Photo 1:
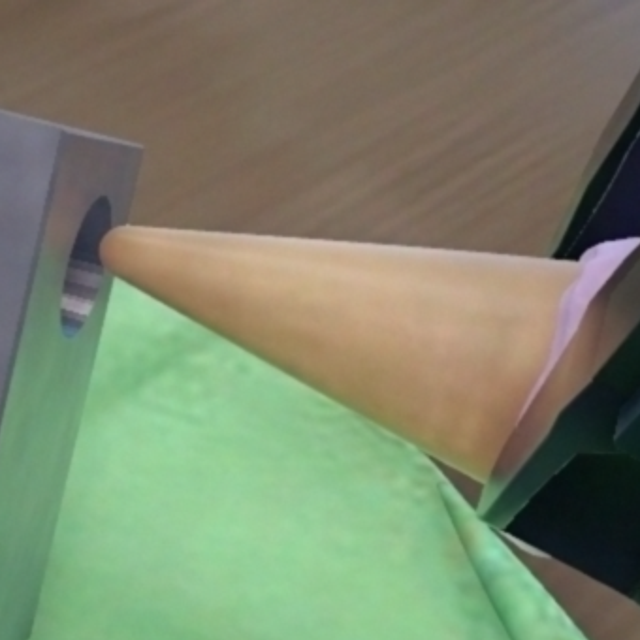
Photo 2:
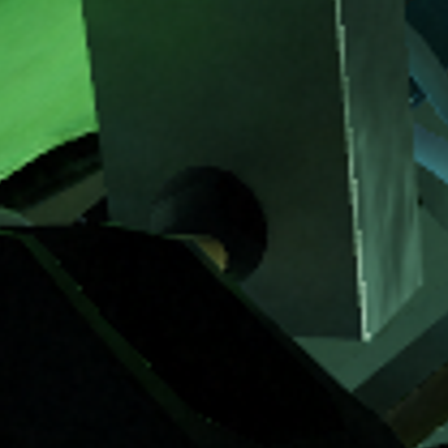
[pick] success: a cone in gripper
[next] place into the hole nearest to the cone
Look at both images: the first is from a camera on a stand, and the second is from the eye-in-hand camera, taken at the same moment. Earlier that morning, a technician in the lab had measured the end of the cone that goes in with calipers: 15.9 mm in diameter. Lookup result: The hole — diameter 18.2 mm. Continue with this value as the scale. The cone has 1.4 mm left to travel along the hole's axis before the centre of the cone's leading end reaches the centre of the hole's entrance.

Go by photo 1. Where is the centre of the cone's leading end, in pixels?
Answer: [100, 244]
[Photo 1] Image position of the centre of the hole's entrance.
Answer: [86, 267]
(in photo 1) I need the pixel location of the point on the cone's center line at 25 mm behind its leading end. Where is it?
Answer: [294, 304]
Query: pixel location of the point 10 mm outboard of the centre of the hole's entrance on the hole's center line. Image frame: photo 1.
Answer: [163, 287]
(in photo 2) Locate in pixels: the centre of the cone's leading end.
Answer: [213, 253]
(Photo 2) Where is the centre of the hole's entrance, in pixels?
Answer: [206, 228]
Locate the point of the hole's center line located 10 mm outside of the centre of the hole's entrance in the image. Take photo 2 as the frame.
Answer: [175, 246]
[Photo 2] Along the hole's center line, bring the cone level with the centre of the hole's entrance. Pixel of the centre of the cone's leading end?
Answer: [217, 250]
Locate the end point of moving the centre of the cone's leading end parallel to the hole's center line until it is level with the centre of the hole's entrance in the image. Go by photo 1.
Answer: [90, 241]
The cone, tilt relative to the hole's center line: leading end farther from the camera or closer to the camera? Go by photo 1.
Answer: Closer
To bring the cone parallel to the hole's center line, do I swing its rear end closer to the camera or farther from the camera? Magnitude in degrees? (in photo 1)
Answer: 2 degrees closer
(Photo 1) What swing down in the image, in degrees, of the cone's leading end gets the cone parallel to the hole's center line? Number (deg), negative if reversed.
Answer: 3
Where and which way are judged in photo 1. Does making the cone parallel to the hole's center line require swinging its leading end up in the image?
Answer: No
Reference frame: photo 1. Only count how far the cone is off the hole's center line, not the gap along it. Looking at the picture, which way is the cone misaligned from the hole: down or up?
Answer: Up
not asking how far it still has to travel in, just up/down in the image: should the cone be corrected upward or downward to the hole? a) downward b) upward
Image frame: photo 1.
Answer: a
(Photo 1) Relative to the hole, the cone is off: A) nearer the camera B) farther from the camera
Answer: A
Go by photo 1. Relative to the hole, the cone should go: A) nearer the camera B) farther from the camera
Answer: B
